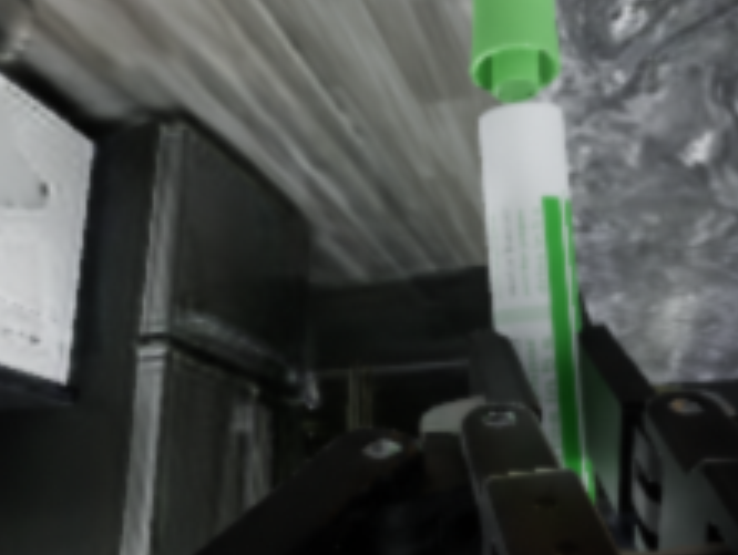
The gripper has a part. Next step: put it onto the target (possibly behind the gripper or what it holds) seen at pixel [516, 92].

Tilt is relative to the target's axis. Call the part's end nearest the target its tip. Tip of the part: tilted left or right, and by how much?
Left by 2°
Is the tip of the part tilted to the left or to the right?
The tip is tilted to the left.
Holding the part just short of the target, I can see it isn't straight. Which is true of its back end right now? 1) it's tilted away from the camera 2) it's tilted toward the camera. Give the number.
1
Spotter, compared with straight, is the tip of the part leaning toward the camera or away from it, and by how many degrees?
Toward the camera, 13°
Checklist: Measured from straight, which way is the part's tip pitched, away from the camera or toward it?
The tip is pitched 13° toward the camera.
